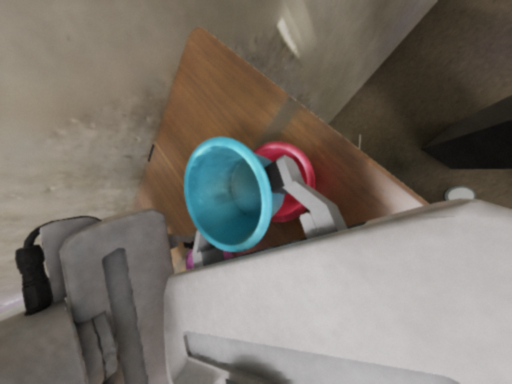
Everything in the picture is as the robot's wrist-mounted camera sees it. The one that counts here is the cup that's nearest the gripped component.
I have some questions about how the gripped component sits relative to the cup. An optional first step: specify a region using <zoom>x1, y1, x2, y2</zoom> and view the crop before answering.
<zoom>190, 100, 350, 260</zoom>
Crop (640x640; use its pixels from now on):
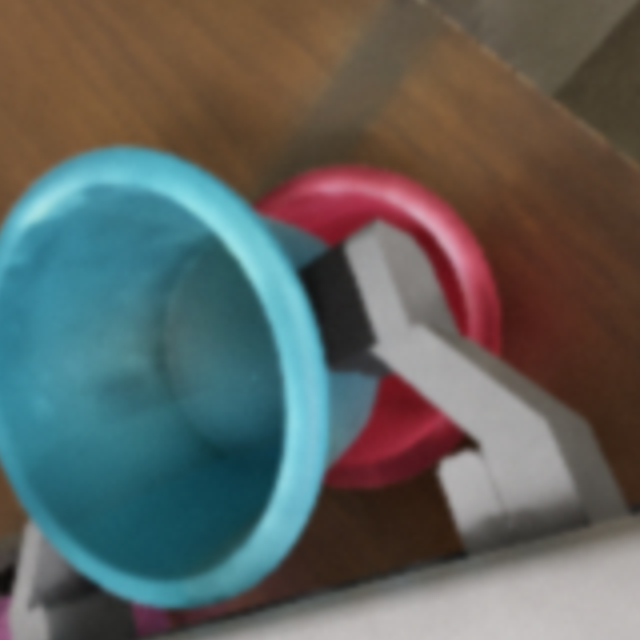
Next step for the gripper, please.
Tilt the gripped component's back end 2 degrees up in the image, pivoting on its leading end. Shift the gripped component 1.8 mm up in the image and 13.6 mm closer to the camera. Then slide it straight in.
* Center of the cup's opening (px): [328, 331]
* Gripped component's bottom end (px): [263, 351]
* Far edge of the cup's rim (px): [220, 350]
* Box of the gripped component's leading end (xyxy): [166, 220, 383, 473]
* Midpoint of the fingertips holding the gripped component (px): [186, 350]
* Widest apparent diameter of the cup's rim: 276 px
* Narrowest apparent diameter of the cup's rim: 247 px
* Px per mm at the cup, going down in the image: 4.6
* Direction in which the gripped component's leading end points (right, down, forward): [0.53, -0.16, 0.83]
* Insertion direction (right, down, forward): [0.54, -0.12, 0.83]
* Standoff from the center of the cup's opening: 6.2 mm
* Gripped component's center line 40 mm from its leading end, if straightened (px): [135, 373]
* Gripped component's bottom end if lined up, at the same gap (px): [315, 333]
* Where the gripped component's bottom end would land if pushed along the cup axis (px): [278, 348]
